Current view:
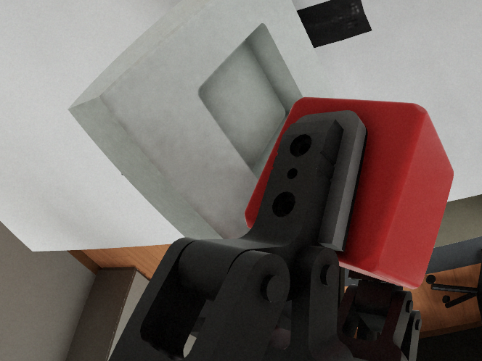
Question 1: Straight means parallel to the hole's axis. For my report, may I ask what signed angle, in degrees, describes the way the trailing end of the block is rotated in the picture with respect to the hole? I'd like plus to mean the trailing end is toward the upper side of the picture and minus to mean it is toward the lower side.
-9°
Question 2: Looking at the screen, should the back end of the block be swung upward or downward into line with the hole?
upward
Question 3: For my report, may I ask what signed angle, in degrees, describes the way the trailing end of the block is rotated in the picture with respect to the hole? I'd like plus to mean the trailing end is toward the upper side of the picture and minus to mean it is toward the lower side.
-9°
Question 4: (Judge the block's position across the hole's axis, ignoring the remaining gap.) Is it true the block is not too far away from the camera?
Yes
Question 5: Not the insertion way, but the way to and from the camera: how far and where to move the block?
7 mm farther from the camera
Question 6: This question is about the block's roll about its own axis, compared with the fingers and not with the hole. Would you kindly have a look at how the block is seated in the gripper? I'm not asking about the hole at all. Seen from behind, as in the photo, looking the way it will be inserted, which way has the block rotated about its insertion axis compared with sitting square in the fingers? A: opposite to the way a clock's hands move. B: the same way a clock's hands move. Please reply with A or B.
A
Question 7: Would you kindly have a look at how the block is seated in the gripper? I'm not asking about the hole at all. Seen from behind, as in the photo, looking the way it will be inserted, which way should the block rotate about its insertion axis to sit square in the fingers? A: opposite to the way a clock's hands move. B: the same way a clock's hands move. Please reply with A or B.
B
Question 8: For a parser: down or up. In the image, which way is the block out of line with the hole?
down
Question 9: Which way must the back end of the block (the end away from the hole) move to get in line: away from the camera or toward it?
Away from the camera
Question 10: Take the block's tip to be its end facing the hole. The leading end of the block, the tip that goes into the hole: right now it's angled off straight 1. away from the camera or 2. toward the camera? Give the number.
1
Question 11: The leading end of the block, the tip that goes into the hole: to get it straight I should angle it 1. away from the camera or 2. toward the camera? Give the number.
2
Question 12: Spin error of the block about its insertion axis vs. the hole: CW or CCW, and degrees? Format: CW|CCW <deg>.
CCW 17
